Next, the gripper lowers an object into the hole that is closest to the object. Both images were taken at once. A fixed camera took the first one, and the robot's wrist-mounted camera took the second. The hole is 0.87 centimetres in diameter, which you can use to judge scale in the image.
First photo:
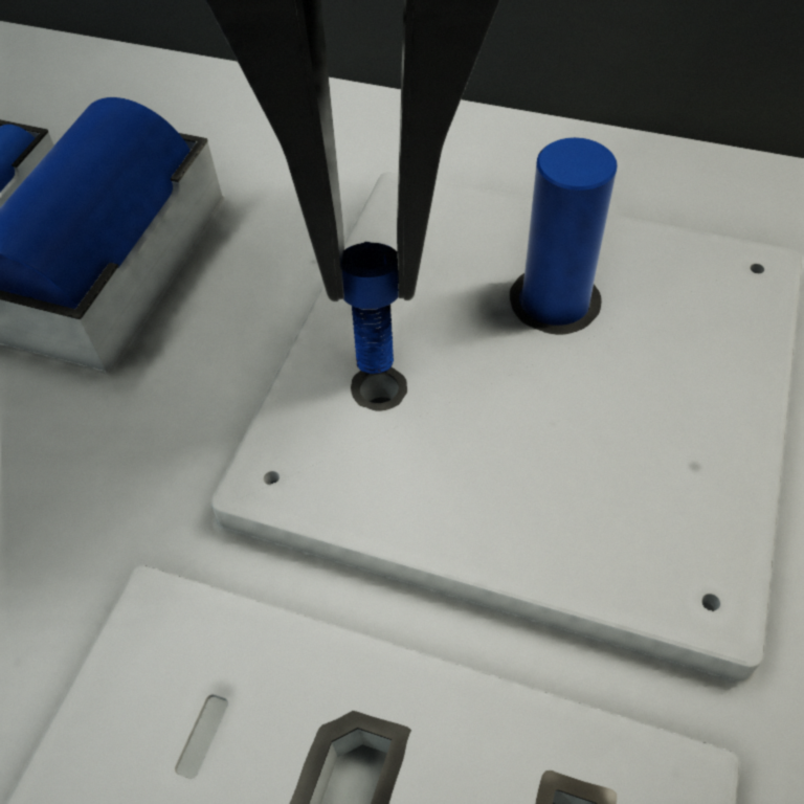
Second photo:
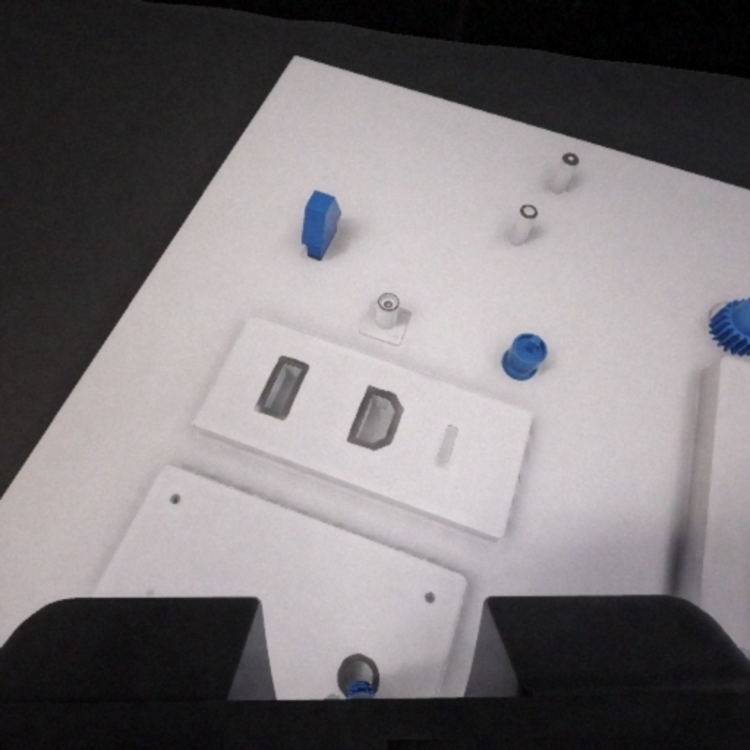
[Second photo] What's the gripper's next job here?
Tilt the object's back end 10.8° toward the top of the picture, pivoting on its leading end. Shift the object 0.7 mm left and 4.4 mm toward the top of the picture. Then guide it straight in.
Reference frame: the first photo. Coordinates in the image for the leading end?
x=375, y=363
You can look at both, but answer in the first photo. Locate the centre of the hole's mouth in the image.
x=378, y=387
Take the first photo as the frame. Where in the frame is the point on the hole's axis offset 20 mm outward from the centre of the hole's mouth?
x=373, y=329
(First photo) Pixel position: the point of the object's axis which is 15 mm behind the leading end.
x=372, y=310
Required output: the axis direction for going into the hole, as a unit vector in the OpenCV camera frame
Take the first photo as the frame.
[0.04, 0.58, 0.81]
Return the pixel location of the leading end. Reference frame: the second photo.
x=360, y=695
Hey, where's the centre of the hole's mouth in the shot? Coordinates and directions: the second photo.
x=358, y=677
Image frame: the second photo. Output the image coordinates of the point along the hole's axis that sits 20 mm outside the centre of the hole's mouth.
x=360, y=683
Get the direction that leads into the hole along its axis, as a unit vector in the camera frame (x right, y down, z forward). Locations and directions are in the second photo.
[-0.06, 0.42, 0.90]
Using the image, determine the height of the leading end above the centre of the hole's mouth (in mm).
3.2
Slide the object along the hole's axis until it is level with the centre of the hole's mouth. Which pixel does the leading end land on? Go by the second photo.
x=360, y=694
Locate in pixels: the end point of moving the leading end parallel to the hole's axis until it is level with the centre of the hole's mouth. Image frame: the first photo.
x=376, y=372
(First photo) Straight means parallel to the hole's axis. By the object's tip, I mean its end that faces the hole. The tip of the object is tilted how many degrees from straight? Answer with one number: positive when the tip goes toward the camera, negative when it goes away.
+10.7°
